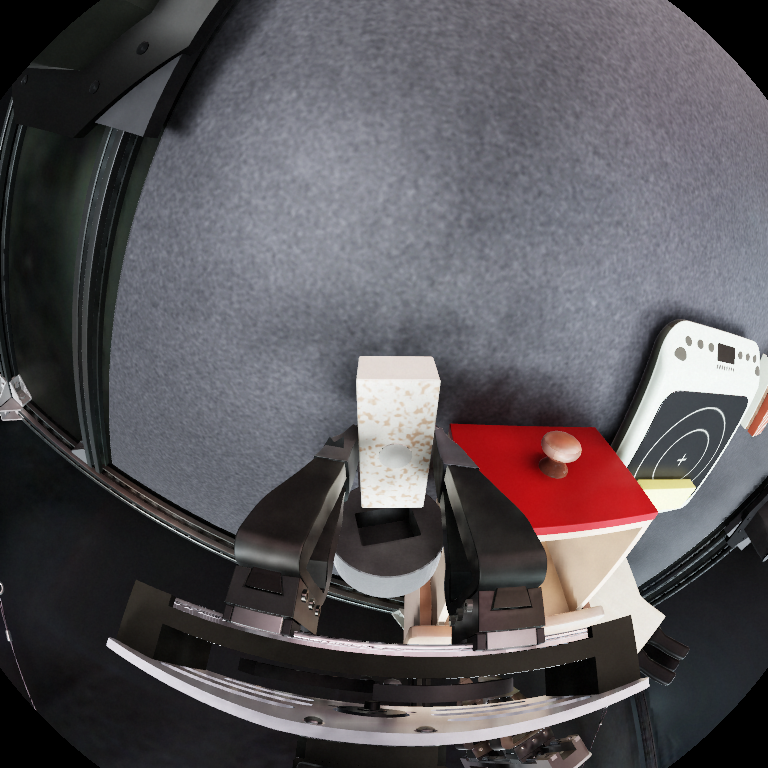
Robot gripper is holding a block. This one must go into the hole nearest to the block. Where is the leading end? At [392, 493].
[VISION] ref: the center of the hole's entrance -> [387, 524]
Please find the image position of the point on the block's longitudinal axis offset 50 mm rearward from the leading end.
[395, 415]

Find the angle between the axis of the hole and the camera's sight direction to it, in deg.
34°

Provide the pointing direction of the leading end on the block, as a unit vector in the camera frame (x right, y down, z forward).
[-0.01, 0.86, 0.51]

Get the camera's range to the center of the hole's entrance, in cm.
19.0 cm

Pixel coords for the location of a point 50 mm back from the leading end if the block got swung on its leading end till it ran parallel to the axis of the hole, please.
[395, 416]

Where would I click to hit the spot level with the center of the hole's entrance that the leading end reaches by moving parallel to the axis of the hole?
[390, 520]

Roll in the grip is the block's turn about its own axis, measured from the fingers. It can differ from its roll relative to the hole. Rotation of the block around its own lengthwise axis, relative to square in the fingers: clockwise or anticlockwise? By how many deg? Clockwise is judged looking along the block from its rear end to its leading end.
anticlockwise, 5°

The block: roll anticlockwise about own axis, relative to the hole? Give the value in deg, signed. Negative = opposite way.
-12

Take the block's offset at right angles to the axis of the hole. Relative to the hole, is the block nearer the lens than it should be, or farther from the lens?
Farther

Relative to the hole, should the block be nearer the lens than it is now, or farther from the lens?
Nearer

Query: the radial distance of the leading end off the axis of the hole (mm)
3 mm
